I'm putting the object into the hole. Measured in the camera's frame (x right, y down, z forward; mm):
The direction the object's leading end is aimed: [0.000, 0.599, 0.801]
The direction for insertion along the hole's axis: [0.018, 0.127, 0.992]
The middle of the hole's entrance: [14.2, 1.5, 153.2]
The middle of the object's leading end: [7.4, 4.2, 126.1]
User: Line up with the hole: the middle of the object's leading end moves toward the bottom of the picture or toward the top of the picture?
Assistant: Up
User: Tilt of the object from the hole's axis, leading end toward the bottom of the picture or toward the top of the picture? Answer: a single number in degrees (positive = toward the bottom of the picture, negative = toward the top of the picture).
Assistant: 29
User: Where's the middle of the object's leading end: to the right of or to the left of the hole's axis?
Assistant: Left
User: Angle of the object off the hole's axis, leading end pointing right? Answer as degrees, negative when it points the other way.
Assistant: -1
